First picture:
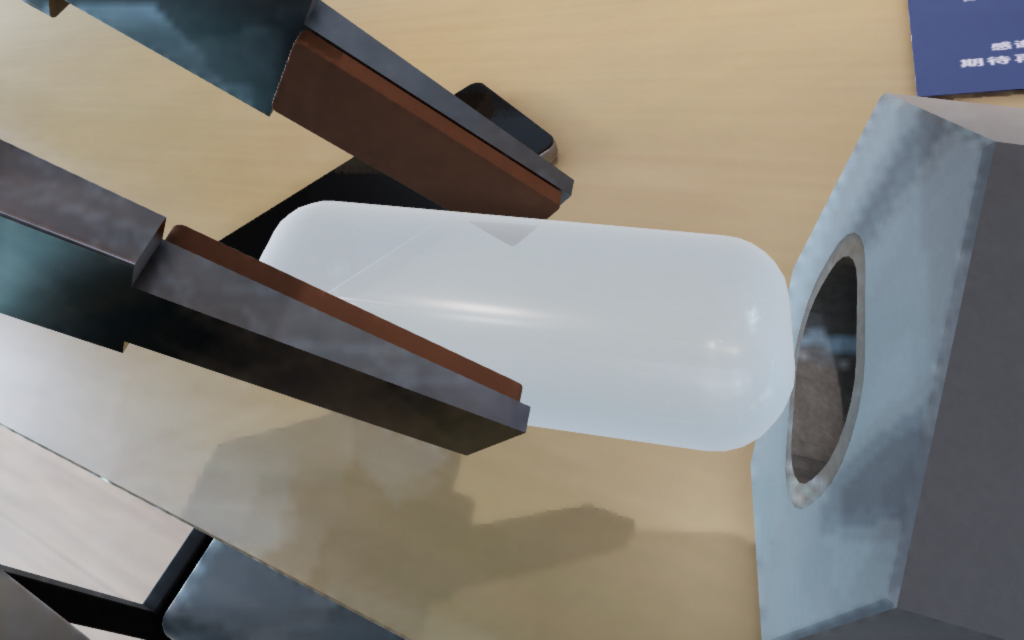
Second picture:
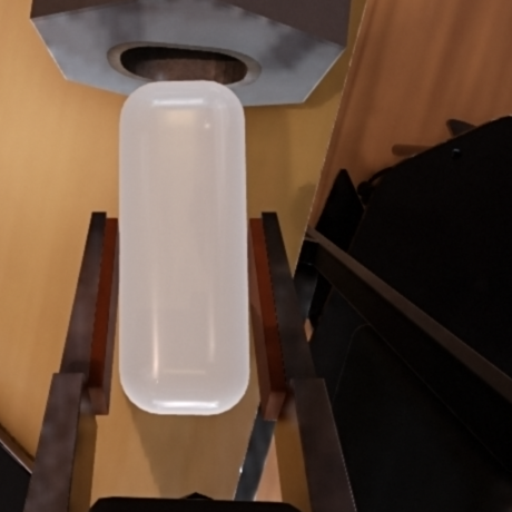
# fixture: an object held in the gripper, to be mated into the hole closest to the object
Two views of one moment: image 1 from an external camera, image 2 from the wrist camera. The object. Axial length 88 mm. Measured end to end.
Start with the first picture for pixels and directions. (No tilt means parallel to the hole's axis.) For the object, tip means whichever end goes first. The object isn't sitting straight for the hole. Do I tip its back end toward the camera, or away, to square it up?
Away

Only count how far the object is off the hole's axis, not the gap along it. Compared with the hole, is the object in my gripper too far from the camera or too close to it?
It's too close to the camera.

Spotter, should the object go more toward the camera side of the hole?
No

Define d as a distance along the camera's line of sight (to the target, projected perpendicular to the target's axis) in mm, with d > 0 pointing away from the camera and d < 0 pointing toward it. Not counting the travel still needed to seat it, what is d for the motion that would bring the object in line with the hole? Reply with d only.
2.7

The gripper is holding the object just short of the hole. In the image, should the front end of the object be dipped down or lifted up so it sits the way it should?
down

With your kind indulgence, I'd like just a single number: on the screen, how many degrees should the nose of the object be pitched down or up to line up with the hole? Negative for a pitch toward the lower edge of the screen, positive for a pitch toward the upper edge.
-6°

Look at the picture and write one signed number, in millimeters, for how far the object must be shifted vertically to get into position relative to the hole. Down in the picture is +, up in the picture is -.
+1.6 mm

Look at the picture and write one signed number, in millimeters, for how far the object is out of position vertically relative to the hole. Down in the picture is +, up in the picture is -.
-1.6 mm

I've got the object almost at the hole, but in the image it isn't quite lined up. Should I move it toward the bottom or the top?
bottom
